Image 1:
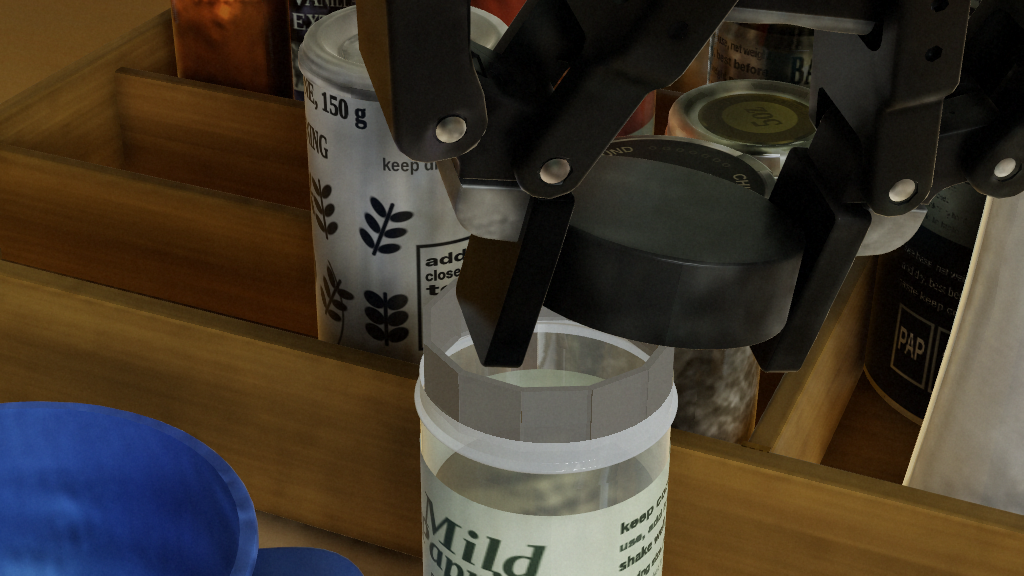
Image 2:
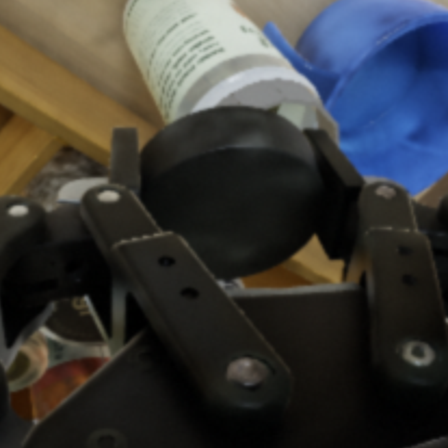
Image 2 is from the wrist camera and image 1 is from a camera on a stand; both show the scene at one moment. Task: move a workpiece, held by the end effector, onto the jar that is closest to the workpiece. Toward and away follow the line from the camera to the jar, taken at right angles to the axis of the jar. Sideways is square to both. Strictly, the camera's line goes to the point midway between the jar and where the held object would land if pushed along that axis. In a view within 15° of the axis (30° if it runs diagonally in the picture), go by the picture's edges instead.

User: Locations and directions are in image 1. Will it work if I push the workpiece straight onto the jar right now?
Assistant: No. Tilt the workpiece's back end 9° left and 8° toward the camera, pivoting on its leading end. Move the workpiece 17.1 mm left and 4.9 mm toward the camera. Then slide it straight on.

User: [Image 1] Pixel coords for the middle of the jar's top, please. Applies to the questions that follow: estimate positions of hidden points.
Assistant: (547, 322)

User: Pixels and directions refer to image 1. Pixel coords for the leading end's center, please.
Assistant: (645, 285)

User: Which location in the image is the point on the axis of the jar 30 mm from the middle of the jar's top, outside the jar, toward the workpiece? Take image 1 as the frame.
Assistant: (550, 169)

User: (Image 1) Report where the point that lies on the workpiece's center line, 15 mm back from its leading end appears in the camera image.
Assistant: (663, 207)

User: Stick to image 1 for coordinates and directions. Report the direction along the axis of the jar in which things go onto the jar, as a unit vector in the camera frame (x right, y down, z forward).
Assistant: [-0.01, 0.86, 0.50]

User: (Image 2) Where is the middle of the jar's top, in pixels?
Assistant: (272, 164)

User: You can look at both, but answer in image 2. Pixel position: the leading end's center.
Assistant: (223, 180)

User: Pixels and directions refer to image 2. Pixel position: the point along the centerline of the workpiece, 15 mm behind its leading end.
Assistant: (231, 220)

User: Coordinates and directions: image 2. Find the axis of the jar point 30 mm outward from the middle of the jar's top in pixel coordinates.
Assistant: (318, 234)

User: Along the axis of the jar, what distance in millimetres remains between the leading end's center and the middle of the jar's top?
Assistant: 5.4 mm

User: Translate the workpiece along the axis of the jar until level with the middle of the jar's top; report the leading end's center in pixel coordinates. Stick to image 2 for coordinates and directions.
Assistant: (216, 168)

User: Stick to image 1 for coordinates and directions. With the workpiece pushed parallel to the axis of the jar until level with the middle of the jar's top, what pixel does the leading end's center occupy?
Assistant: (643, 311)
